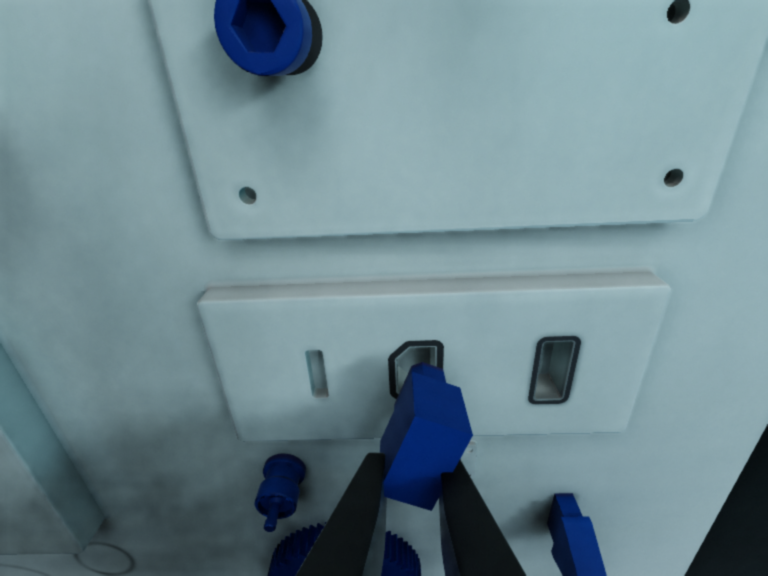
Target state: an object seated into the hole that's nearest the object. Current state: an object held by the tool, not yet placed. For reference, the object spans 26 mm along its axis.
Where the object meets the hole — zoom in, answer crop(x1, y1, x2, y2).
crop(330, 310, 540, 520)
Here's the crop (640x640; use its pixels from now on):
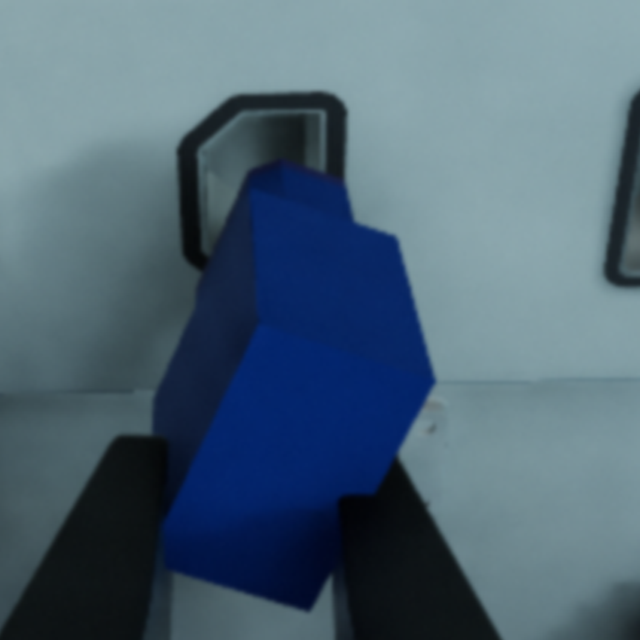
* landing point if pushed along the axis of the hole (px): [261, 202]
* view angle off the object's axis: 34°
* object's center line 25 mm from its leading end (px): [284, 461]
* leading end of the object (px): [264, 244]

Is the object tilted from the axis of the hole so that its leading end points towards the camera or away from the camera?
away

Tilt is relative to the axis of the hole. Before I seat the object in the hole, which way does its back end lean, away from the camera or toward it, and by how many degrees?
Toward the camera, by 8 degrees.
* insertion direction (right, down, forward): [0.01, -0.47, 0.88]
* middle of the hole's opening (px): [262, 200]

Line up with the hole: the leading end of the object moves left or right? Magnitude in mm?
right, 0.1 mm

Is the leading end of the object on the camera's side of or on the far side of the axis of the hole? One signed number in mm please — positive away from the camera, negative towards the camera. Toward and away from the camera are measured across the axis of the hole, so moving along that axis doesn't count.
0.2
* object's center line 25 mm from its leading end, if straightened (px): [287, 500]
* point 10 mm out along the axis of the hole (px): [269, 281]
